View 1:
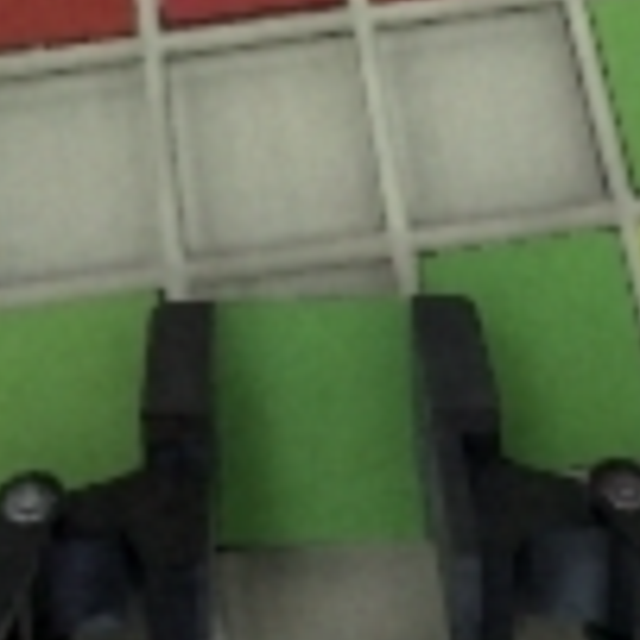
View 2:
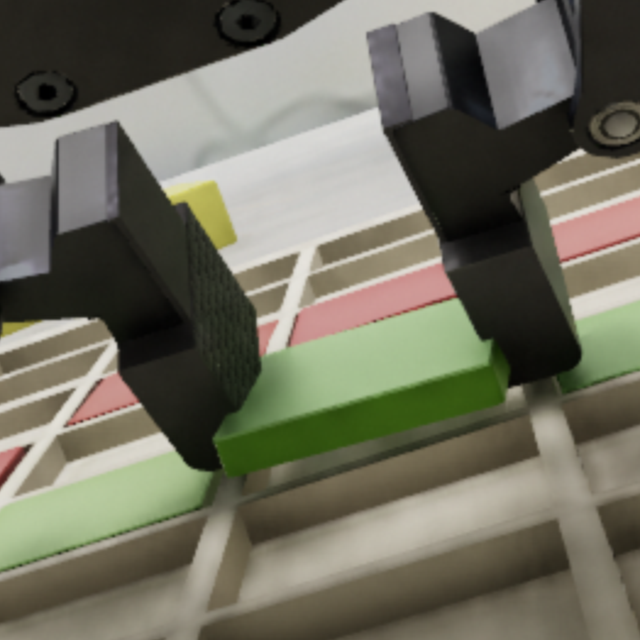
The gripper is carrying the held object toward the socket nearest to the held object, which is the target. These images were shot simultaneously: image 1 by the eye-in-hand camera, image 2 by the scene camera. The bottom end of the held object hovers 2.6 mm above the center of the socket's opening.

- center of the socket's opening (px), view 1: (306, 385)
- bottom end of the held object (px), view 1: (314, 414)
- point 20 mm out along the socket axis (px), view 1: (308, 392)
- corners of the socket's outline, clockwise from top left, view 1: (186, 285), (393, 255), (434, 493), (212, 525)
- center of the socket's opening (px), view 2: (383, 415)
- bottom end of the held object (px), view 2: (377, 395)
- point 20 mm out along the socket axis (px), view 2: (310, 218)
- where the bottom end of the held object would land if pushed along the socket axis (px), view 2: (387, 422)
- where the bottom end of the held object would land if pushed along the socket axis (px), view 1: (313, 412)
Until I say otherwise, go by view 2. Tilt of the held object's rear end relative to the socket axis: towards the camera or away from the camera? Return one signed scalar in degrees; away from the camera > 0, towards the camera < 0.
-2.8
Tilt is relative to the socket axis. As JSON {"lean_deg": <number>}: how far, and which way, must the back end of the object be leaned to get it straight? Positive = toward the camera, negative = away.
{"lean_deg": -2.8}
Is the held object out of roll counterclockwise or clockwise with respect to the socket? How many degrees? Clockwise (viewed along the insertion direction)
clockwise, 6.5°
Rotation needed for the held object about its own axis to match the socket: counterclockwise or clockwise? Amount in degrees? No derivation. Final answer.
counterclockwise, 6.5°
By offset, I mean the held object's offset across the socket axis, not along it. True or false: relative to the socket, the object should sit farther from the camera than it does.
True
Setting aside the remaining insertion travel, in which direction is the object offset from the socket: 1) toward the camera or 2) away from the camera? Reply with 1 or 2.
1
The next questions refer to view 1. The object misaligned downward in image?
Yes
